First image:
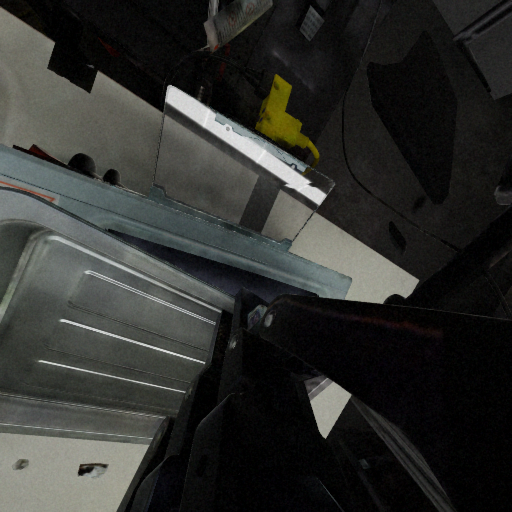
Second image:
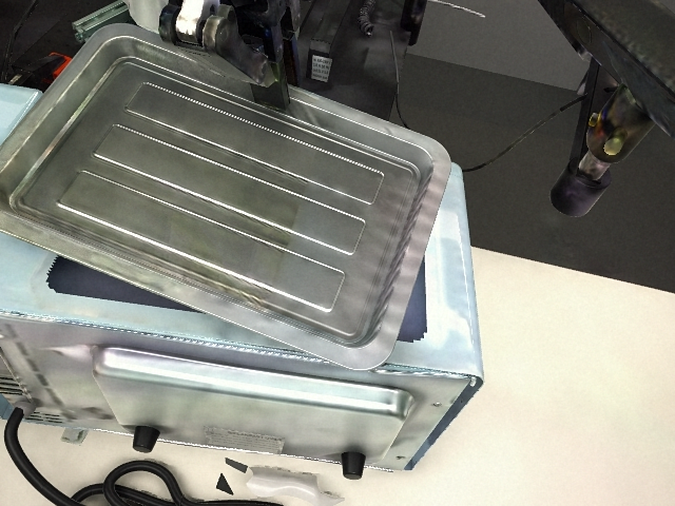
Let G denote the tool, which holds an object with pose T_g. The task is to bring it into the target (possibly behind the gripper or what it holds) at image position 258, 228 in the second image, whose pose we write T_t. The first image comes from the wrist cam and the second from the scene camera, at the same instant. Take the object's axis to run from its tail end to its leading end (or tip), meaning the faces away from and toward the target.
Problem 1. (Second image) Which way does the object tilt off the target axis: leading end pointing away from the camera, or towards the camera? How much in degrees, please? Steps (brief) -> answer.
If it were straight, the object would be seen about 44° from end-on
It's seen about 32° from end-on
Its tail end leans 44 - 32 = 12° towards the camera, so its leading end points away from the camera
Answer: 12 deg away

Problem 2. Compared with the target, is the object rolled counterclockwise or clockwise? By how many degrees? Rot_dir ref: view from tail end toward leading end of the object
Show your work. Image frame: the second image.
Across its leading end, its midline runs from (65, 123) to (396, 252)
Matched to the target, that would run from (46, 157) to (404, 216)
So it's rolled about 14° clockwise
Answer: 14 deg clockwise

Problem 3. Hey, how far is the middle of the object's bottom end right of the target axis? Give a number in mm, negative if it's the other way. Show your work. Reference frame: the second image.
Leading end at (229, 187), target at (258, 228)
Gap along the axis ≈ 38.8 mm
Pushed straight in, it lands at (230, 231)
Its miss has a component of 28.1 px left
Scale that way ≈ 1.61 px/mm
Offset = 28.1 / 1.61 = 17.5 mm
Answer: -17.5

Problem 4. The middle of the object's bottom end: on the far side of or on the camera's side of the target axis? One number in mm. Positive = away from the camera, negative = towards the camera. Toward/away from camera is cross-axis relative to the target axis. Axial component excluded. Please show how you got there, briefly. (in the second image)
The second image: leading end at (229, 187), target at (258, 228)
The first image: leading end at (184, 366), target at (208, 331)
Let g be the gap along the axis, d the offset away from the second image's camera, and s the offset to the right in the second image
s ≈ -17.4 mm
In the second image it looks 22.7 mm out along the axis: 0.64 g + 0.76 d + 0.03 s = 22.7
In the first image it looks 21.2 mm out along the axis: 0.57 g - 0.81 d + 0.14 s = 21.2
Solving: g = 38.6 mm, d = -2.0 mm
Answer: -2.0

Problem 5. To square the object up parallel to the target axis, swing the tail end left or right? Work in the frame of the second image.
Right
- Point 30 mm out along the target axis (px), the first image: (209, 354)
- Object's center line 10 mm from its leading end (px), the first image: (181, 381)
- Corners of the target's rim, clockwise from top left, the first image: (94, 221), (324, 295), (277, 398), (48, 382)
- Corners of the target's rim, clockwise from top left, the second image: (122, 132), (422, 180), (427, 347), (39, 293)
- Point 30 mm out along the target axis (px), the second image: (260, 196)
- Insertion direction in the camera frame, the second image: [-0.14, 0.61, 0.78]
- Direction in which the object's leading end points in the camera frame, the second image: [-0.13, 0.42, 0.90]
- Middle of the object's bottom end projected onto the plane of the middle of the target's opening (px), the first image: (188, 333)
